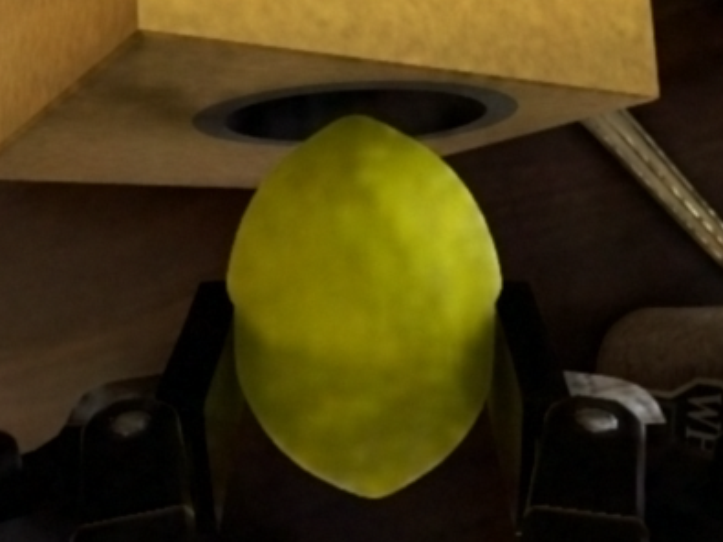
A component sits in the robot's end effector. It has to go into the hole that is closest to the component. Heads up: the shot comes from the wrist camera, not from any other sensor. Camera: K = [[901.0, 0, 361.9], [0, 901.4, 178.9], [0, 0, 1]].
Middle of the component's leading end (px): (354, 114)
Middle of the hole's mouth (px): (355, 119)
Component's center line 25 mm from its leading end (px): (361, 261)
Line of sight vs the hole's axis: 78°
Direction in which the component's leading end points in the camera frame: [-0.05, -1.00, 0.00]
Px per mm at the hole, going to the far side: 1.1
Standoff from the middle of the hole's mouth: 2.3 mm
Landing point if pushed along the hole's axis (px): (354, 101)
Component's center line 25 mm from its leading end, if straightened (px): (361, 262)
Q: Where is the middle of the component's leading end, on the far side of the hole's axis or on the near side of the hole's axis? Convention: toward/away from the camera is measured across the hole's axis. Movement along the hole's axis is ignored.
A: Near side
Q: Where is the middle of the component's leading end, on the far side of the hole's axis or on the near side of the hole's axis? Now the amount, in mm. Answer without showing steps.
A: 15.0 mm to the near side
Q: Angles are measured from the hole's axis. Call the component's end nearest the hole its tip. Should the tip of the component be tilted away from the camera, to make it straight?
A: Yes
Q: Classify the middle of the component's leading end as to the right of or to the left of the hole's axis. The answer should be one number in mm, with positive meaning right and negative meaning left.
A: -0.1
